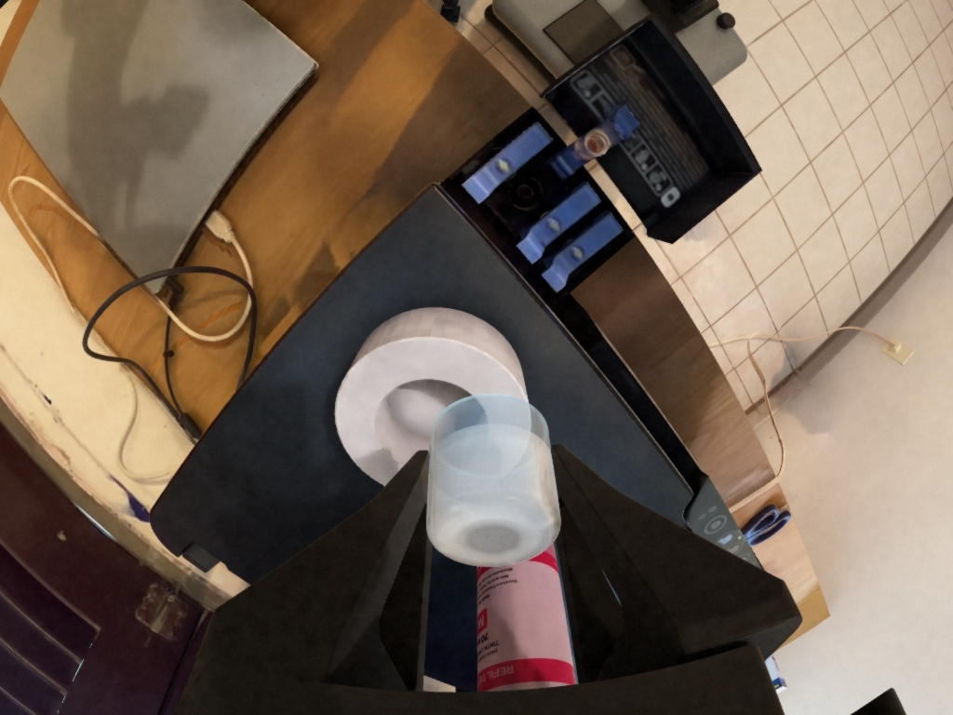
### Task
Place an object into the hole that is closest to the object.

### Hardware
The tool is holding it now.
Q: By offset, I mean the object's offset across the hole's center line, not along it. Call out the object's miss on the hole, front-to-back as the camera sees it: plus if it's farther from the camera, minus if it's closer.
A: -8.1 mm
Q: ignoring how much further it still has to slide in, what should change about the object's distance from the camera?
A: make it farther
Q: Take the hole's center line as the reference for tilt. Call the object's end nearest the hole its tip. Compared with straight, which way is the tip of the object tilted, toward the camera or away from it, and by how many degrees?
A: Toward the camera, 7°
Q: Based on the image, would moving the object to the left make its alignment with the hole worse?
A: No
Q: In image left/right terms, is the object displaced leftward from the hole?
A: No
